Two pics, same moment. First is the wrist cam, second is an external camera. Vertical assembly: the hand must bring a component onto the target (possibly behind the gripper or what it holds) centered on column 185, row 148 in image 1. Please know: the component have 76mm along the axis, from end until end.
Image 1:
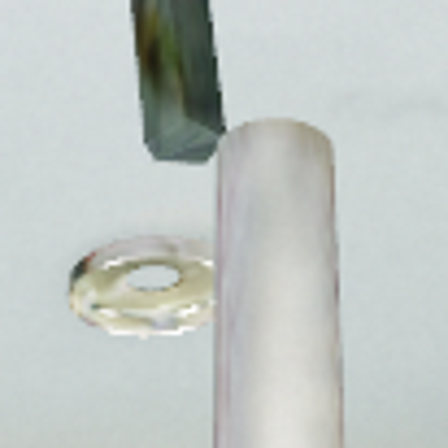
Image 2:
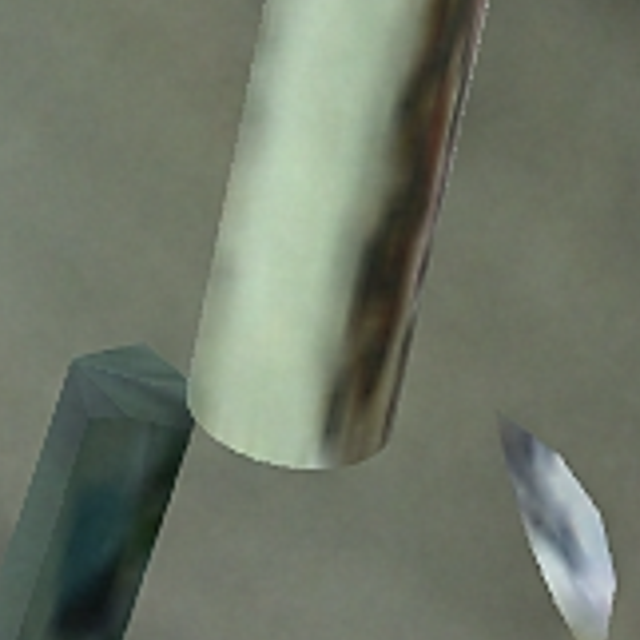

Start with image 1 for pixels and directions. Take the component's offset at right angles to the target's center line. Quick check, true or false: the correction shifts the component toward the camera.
False
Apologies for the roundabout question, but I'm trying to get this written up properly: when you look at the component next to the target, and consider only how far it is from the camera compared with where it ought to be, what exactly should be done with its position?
Move it farther from the camera
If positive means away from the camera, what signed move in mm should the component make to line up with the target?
+1.6 mm
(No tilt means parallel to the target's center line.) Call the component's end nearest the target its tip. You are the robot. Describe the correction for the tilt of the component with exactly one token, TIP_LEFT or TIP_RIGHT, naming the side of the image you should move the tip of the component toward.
TIP_LEFT
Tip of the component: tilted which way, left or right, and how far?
5° to the right
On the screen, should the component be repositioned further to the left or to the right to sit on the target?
It should be repositioned further to the left.
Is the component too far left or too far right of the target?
right
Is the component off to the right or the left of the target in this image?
The right
